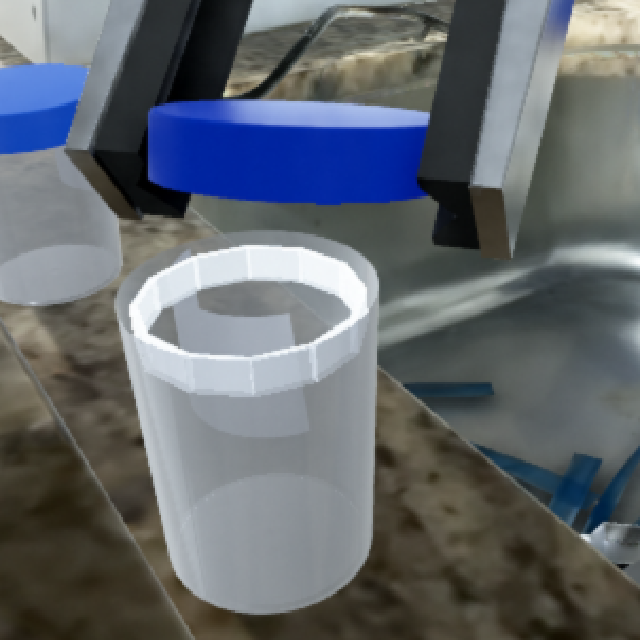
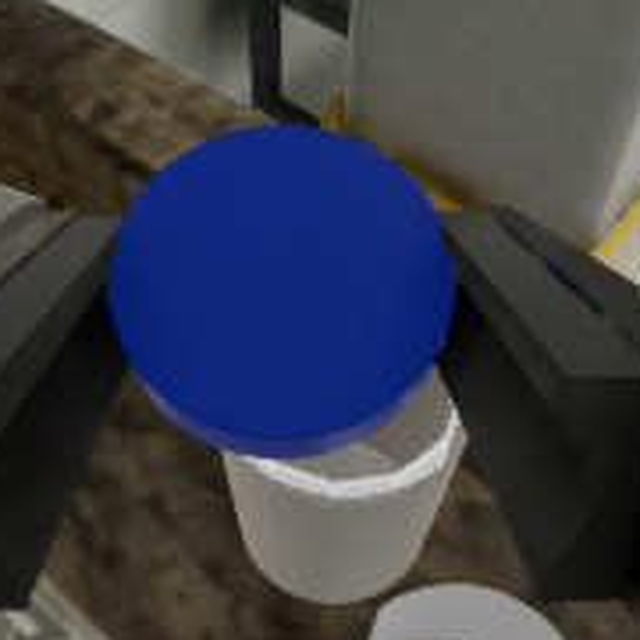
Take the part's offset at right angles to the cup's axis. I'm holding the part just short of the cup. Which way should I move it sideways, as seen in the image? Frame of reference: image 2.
Right.

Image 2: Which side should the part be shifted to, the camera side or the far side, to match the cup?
The far side, 1.4 mm.

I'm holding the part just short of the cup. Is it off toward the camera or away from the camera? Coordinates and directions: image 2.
It's off toward the camera.

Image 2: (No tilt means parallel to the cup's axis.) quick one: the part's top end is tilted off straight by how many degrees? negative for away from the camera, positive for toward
+15.0°

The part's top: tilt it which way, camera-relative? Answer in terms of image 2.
Away from the camera.

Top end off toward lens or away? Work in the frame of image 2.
toward
